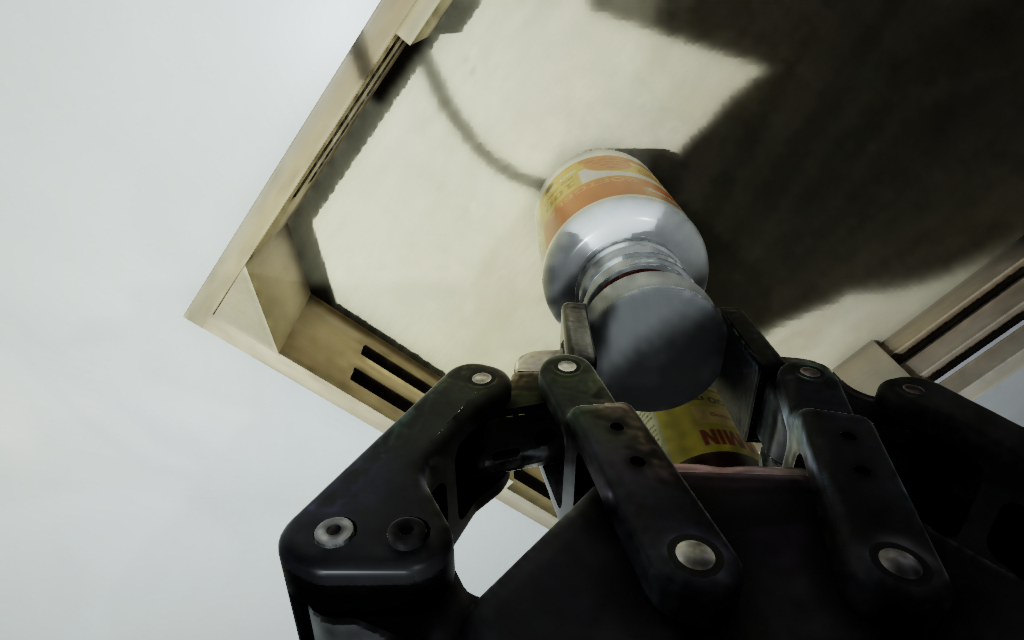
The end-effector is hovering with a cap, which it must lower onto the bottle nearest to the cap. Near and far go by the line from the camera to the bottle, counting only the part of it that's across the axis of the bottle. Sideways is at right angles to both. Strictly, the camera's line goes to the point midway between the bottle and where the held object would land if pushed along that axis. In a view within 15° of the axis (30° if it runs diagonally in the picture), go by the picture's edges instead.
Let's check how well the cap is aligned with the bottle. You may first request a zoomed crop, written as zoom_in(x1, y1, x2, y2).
zoom_in(530, 230, 740, 440)
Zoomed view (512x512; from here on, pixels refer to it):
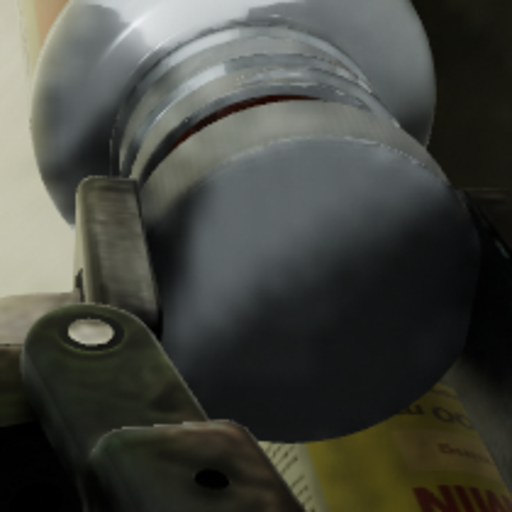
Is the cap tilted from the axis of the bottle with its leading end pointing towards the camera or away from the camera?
away
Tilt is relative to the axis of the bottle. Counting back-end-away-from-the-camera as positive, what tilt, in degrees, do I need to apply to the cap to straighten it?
3.1 degrees
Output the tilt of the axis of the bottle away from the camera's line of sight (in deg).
31.3
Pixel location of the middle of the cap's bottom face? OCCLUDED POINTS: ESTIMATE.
[287, 255]
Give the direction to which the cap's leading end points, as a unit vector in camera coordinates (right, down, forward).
[0.02, -0.44, 0.90]
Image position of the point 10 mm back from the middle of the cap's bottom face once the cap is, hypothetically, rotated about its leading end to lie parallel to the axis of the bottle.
[306, 300]
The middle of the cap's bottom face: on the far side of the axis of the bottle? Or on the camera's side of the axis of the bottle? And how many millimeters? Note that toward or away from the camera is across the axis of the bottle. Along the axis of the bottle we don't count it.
1.7 mm to the far side
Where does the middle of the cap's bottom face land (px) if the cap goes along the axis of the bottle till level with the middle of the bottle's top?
[273, 221]
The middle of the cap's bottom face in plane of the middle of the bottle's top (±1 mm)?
no
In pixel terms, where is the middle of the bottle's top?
[270, 210]
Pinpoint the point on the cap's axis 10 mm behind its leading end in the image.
[304, 296]
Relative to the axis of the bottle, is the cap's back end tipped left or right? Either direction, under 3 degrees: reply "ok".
ok
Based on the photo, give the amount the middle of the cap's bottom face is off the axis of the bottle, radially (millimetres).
1.7
